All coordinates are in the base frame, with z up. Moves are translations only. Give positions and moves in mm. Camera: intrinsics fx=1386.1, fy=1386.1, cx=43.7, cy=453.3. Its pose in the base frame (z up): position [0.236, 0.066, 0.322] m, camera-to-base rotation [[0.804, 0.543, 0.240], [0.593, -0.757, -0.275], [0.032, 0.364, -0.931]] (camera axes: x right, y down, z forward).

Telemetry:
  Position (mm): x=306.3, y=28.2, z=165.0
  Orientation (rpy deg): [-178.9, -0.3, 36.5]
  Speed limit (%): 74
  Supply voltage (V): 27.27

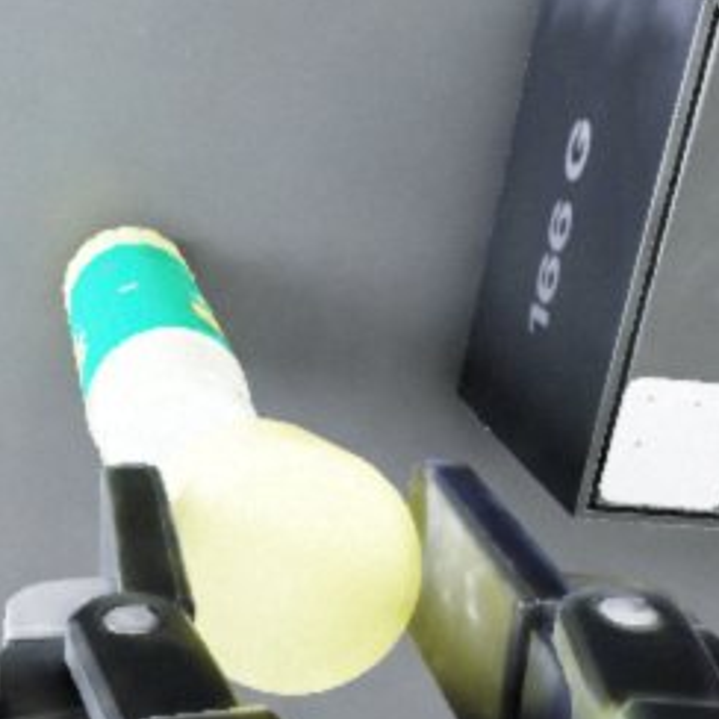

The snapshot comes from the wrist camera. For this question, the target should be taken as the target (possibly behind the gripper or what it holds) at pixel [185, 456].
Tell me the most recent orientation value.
[-178.9, -0.3, 36.5]
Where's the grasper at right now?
x=306.3, y=28.2, z=165.0
